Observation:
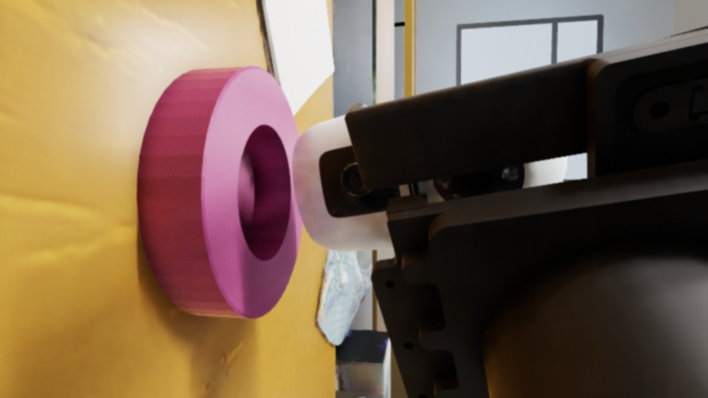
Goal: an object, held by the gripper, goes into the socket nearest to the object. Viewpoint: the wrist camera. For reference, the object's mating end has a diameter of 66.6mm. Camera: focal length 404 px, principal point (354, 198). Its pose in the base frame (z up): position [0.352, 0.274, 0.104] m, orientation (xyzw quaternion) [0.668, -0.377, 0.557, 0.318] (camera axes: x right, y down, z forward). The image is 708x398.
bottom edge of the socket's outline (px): (268, 260)
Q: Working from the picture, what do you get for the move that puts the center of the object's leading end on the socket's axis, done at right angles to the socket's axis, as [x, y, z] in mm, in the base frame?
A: [-3.7, 4.2, 0.0]
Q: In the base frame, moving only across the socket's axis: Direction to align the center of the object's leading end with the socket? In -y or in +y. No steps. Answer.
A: +y
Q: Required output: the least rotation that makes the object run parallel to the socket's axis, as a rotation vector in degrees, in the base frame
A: [6, -8, 0]
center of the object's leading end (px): (311, 191)
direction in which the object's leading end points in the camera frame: [-0.97, 0.17, 0.19]
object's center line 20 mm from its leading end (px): (349, 184)
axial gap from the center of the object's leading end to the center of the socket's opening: 20.5 mm
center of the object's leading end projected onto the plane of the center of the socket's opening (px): (272, 191)
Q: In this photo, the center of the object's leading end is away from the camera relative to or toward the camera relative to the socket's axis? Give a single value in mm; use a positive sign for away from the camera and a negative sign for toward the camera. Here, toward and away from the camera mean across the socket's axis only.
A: 5.5
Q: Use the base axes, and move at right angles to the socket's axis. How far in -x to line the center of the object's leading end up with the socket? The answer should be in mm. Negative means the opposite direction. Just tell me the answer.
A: 3.7
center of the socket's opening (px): (268, 192)
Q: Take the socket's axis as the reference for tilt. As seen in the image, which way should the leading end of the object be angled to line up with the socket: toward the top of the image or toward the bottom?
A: top
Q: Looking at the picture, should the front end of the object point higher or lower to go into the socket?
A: higher
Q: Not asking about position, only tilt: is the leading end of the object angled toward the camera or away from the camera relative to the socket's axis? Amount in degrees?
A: away, 1°
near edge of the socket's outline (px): (237, 193)
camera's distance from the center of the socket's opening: 20.7 cm
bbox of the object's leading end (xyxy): [290, 136, 327, 245]
